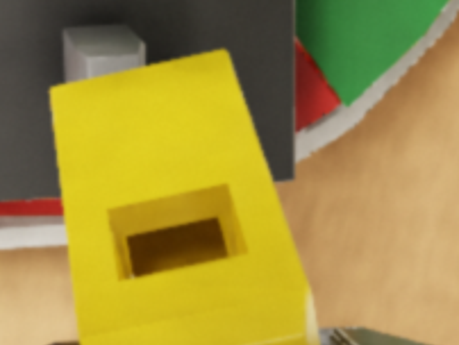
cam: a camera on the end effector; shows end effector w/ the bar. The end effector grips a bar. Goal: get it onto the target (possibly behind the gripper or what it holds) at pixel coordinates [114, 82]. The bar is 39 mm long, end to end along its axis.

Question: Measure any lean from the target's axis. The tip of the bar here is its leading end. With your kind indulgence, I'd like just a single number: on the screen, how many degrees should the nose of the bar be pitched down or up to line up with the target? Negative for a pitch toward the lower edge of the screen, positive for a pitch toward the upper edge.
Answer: -13.2°

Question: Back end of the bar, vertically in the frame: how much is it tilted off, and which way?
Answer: 13.2°, down

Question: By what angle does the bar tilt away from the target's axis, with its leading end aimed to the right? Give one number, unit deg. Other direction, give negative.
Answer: 3.3

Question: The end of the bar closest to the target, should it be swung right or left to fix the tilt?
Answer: It should be swung left.

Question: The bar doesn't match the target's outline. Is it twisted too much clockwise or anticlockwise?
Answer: anticlockwise

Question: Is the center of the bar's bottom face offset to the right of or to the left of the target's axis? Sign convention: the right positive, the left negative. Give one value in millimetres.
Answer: -0.2

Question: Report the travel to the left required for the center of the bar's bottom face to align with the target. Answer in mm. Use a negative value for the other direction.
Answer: -0.2
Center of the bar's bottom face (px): [154, 145]
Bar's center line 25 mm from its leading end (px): [192, 314]
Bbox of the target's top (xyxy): [82, 49, 146, 115]
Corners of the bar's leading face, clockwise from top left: [48, 86], [226, 46], [254, 202], [85, 239]
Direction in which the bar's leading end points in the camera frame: [-0.06, -0.51, 0.86]

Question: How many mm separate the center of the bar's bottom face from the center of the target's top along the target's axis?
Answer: Unclear from nearly end-on: probably 21 to 38 mm. A side view would settle it.
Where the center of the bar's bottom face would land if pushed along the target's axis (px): [112, 87]
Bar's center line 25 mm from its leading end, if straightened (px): [217, 234]
